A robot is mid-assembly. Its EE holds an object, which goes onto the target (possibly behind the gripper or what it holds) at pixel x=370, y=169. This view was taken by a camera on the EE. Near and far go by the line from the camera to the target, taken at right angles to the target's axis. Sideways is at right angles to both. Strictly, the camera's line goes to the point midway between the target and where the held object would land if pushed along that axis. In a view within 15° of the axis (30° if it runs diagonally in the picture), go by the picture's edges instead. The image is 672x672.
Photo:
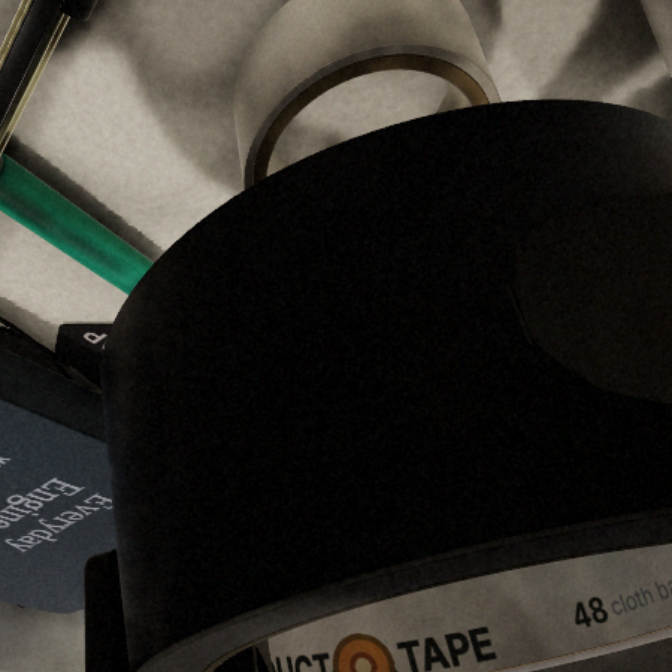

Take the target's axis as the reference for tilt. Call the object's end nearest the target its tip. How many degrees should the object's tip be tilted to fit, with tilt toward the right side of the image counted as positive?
3°

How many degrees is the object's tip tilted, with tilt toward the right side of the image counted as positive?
-3°

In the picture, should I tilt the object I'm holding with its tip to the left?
No

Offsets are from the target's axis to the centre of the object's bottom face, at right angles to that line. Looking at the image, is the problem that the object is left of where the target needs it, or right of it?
It's left of it.

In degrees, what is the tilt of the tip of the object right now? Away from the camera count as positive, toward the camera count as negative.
-4°

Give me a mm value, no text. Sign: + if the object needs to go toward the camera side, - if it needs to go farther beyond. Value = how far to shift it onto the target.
0.8

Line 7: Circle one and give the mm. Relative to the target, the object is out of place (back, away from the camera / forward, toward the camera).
Back, away from the camera, 0.8 mm
